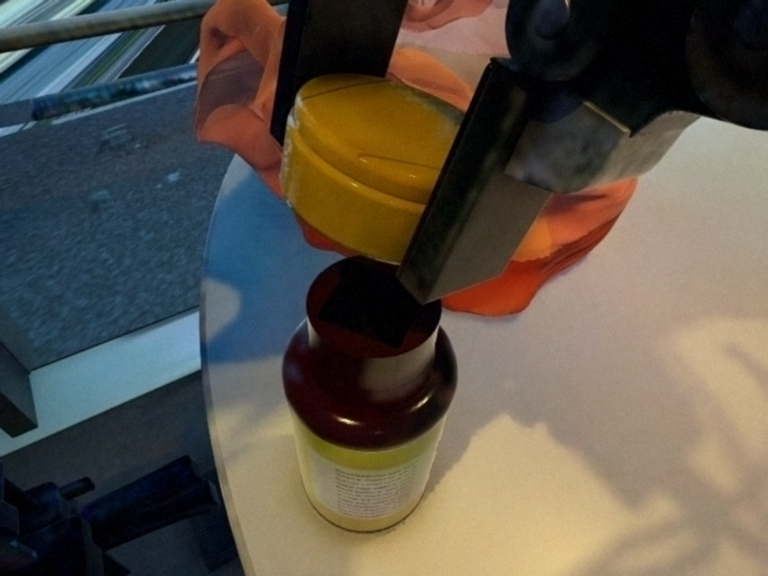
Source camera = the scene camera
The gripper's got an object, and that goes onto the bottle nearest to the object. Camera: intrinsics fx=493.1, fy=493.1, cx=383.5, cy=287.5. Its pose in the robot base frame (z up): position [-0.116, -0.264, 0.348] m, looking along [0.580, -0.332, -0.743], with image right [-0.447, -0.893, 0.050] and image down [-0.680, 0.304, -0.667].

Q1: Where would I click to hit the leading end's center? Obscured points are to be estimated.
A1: (381, 197)
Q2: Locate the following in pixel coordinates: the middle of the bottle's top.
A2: (374, 301)
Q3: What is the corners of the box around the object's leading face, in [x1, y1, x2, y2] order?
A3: [279, 144, 475, 266]
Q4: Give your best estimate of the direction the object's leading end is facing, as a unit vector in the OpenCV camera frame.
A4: [-0.30, 0.71, 0.63]
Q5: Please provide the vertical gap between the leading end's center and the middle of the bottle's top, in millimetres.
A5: 31
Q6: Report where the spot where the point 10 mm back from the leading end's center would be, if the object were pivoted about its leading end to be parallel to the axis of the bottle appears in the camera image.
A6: (384, 153)
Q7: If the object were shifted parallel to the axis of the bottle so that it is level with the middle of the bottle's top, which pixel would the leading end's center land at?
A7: (375, 299)
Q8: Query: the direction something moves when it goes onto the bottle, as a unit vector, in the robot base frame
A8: [0.00, 0.00, -1.00]
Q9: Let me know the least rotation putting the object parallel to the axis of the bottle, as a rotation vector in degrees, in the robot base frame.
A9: [-16, 1, 0]
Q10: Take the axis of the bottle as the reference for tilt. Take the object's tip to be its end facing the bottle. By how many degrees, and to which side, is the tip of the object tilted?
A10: 14.5° to the left
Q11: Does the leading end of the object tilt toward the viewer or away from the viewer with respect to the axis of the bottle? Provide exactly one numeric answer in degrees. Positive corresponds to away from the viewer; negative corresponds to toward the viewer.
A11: -6.8
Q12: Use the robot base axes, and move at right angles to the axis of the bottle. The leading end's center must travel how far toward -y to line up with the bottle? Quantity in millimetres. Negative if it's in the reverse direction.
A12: -1
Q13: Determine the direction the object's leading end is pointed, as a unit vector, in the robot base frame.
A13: [0.02, 0.27, -0.96]
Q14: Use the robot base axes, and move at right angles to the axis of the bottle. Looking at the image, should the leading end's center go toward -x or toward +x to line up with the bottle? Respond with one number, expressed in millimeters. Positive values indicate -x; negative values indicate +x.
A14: 0
